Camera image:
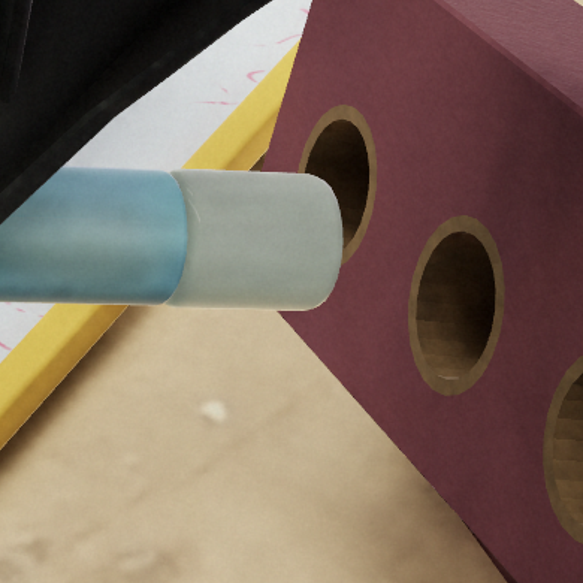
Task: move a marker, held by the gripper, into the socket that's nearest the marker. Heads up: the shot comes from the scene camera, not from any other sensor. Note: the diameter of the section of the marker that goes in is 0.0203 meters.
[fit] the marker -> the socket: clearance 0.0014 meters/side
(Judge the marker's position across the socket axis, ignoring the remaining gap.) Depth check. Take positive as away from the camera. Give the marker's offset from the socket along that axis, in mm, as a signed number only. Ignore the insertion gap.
-7
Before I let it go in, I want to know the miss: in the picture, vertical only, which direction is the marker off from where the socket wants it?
Up
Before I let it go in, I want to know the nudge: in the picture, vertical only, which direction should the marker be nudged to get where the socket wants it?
Down
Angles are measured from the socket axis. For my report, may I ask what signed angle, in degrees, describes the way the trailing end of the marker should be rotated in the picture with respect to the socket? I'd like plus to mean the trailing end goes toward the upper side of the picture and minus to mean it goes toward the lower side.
+4°
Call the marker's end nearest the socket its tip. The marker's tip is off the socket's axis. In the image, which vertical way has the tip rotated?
Up
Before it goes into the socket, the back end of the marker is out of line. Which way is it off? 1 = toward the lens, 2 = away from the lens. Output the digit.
2
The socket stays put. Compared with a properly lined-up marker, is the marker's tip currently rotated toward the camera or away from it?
The tip is rotated 2° toward the camera.
